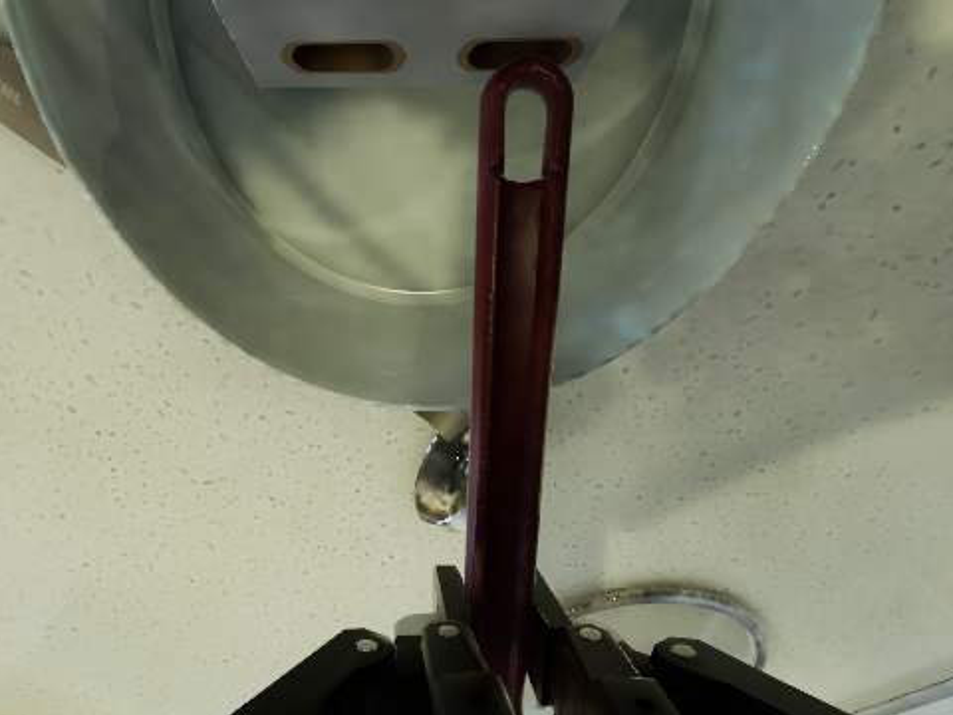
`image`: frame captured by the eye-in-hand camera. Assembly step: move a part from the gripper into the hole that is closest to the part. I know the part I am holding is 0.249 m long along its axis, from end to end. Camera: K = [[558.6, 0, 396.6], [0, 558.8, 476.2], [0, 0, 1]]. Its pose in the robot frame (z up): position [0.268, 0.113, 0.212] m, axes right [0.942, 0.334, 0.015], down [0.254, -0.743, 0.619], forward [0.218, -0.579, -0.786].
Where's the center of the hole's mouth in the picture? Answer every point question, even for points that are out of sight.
(519, 55)
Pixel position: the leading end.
(529, 57)
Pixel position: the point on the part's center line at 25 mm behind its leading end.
(521, 185)
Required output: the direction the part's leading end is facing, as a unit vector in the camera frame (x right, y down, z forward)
[0.01, -0.97, -0.23]
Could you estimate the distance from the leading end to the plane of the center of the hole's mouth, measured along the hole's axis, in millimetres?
2.6
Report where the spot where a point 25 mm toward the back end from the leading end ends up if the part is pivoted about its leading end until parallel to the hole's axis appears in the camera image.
(524, 185)
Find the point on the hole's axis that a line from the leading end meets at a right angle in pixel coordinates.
(518, 68)
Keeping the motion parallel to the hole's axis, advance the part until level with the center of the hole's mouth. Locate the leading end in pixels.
(529, 43)
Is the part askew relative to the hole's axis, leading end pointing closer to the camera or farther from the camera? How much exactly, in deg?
0.5 deg closer
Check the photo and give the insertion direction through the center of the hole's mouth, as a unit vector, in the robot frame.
[-0.30, 0.85, -0.44]
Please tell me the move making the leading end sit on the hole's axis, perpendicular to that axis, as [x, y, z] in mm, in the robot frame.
[-0.4, -2.3, -4.3]
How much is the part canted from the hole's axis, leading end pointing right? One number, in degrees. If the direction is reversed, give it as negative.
1.4
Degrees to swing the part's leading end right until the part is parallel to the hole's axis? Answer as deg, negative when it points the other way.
-1.4
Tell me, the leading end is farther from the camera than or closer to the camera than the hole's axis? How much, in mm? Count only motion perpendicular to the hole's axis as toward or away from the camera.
4.4 mm closer
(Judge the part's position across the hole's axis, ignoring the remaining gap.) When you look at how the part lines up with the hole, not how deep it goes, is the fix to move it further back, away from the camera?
Yes
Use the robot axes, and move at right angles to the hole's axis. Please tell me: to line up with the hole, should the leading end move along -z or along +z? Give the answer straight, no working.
-z
